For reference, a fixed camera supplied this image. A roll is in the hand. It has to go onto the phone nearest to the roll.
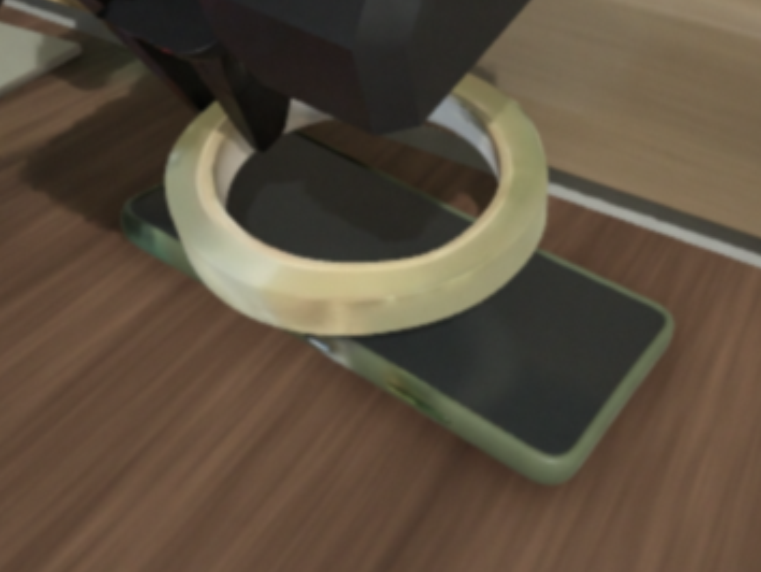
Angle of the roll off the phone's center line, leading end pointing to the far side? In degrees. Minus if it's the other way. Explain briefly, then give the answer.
Leading end at (366, 198)
10 mm back along its center line: (362, 171)
If it were straight, that would be at (367, 168)
The difference has a component of 3.1 px to the near side
At about 1.98 px/mm, that's 3.1 / 1.98 = 1.6 mm
Its tail end leans asin(1.6 / 10) = 9° that way, so its leading end points to the far side
Answer: +9
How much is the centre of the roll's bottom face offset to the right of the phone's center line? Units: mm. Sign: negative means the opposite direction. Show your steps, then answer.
Leading end at (366, 198), phone at (390, 257)
Gap along the axis ≈ 23.6 mm
Pushed straight on, it lands at (364, 264)
Its miss has a component of 25.4 px left
Scale that way ≈ 3.29 px/mm
Offset = 25.4 / 3.29 = 7.7 mm
Answer: -7.7
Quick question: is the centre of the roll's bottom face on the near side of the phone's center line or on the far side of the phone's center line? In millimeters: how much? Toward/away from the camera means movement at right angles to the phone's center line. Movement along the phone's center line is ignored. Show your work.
Leading end at (366, 198), phone at (390, 257)
Gap along the axis ≈ 23.6 mm
Pushed straight on, it lands at (364, 264)
Its miss has a component of 8.1 px to the near side
Scale that way ≈ 2.04 px/mm
Offset = 8.1 / 2.04 = 4.0 mm
Answer: 4.0 mm to the near side
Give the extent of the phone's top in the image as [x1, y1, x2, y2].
[108, 119, 688, 474]
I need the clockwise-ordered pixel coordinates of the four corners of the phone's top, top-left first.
(108, 207), (279, 119), (688, 310), (565, 474)
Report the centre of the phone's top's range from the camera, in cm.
24.9 cm
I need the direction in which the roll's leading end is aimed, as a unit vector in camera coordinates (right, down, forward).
[0.03, 0.62, 0.78]
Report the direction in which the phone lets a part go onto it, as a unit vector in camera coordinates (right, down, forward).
[-0.08, 0.74, 0.67]
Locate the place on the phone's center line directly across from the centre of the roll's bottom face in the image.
(393, 192)
